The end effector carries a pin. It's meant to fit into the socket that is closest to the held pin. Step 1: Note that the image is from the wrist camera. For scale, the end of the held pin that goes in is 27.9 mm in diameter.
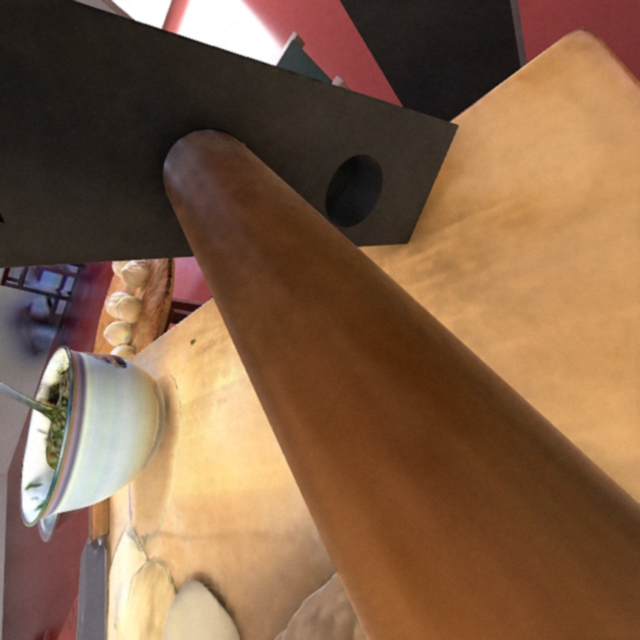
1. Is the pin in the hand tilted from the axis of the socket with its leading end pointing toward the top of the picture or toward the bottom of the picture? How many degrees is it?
Up, 3 deg

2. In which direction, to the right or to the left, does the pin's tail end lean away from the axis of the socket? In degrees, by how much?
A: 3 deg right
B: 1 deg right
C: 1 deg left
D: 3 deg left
D

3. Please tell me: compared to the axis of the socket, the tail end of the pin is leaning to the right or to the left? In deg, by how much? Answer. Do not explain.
Left, 3 deg

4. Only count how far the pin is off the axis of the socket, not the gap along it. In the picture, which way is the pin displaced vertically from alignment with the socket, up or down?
Up

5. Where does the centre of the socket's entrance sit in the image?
[215, 183]

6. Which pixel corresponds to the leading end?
[213, 180]

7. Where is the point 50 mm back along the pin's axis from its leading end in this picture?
[280, 273]

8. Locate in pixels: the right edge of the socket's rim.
[259, 174]

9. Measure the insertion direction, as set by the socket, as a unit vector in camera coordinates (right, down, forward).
[-0.53, -0.60, 0.59]

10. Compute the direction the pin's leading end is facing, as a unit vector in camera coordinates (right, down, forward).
[-0.49, -0.65, 0.58]

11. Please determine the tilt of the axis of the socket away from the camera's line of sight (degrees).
24 deg

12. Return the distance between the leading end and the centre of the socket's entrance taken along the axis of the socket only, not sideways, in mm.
3 mm

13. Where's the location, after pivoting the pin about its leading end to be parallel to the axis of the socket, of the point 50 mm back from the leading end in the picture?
[291, 260]

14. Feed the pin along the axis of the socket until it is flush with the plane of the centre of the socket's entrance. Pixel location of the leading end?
[209, 177]
